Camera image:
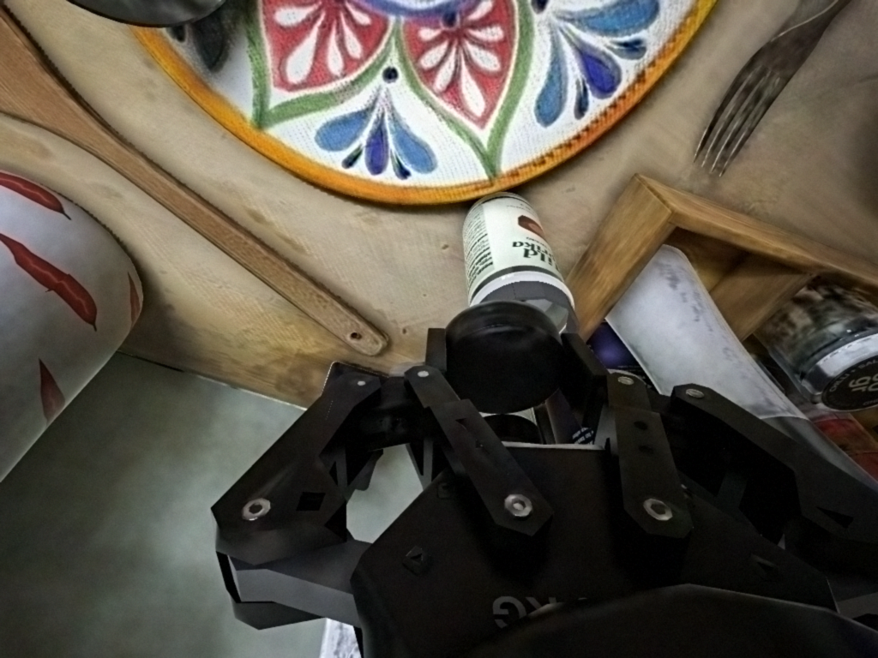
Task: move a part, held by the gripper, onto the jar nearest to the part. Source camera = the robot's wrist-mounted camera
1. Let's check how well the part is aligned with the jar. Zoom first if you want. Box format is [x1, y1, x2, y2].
[380, 230, 620, 470]
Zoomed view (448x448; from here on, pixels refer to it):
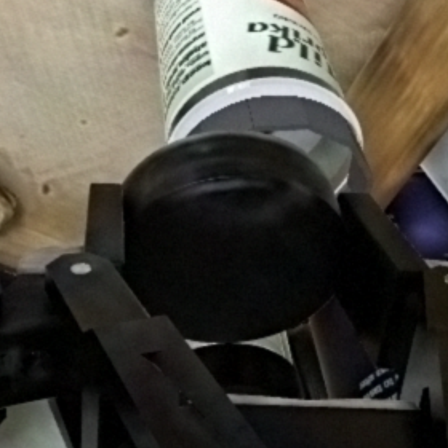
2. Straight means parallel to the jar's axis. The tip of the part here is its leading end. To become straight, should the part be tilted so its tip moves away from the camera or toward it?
It should be tilted so its tip moves toward the camera.
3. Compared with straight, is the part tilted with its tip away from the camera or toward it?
It's tilted with its tip away from the camera.
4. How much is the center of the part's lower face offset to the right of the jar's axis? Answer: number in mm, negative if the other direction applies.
-12.1
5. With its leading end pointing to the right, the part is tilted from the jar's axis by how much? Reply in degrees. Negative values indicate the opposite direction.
0
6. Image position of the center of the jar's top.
(273, 202)
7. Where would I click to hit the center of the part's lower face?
(222, 220)
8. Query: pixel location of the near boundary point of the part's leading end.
(201, 131)
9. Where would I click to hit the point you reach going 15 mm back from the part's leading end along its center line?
(230, 266)
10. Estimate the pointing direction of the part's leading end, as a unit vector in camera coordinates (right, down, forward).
[0.01, -0.62, 0.78]
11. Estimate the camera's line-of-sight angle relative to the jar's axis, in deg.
44°
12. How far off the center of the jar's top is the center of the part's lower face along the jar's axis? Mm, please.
2.5 mm
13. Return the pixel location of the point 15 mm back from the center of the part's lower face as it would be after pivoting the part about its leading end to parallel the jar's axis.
(230, 268)
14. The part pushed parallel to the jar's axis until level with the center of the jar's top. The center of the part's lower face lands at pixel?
(221, 213)
